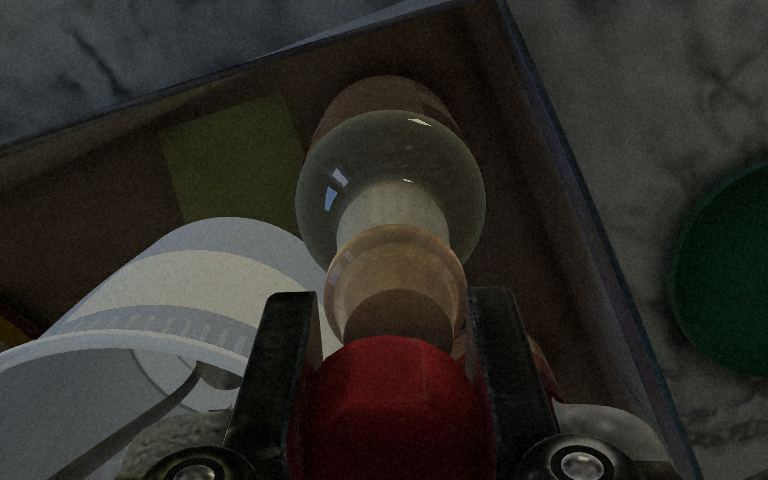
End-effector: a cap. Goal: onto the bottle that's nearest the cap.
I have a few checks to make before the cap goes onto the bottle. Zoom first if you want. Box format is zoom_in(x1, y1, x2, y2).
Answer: zoom_in(200, 140, 540, 480)
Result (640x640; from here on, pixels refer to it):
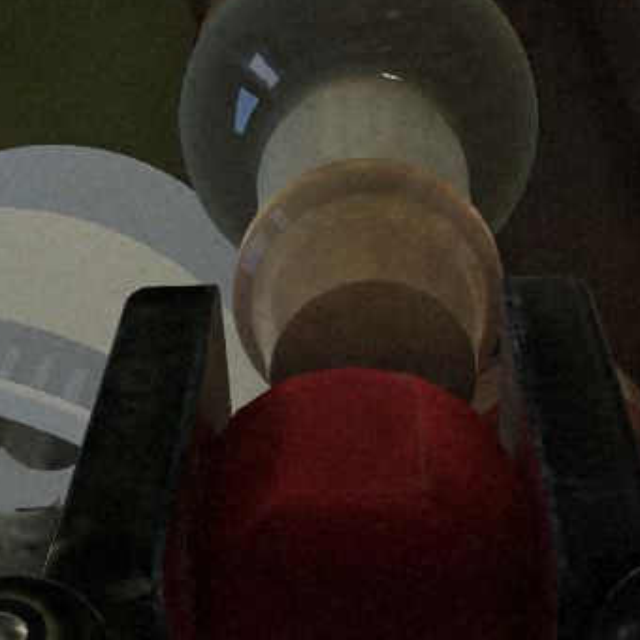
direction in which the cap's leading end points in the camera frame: [0.00, -0.41, 0.91]
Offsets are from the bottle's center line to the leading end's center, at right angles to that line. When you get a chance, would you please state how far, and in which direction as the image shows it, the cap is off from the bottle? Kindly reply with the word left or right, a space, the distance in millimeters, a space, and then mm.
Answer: left 1.7 mm
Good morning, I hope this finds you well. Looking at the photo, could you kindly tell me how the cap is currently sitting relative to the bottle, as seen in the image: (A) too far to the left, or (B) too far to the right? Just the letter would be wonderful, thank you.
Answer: A
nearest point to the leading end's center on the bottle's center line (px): (379, 472)
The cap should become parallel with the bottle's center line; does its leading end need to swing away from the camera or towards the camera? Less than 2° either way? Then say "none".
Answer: away
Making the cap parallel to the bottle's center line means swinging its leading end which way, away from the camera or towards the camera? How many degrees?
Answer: 8° away
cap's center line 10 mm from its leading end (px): (358, 592)
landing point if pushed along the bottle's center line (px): (354, 405)
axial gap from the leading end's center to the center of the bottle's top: 17.3 mm
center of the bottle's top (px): (373, 377)
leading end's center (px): (357, 504)
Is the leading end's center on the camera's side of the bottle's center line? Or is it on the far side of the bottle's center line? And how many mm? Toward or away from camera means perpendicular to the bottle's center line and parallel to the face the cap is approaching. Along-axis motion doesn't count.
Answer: 2.5 mm to the far side
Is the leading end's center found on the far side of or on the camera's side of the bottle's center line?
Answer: far side
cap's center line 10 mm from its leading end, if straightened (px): (360, 575)
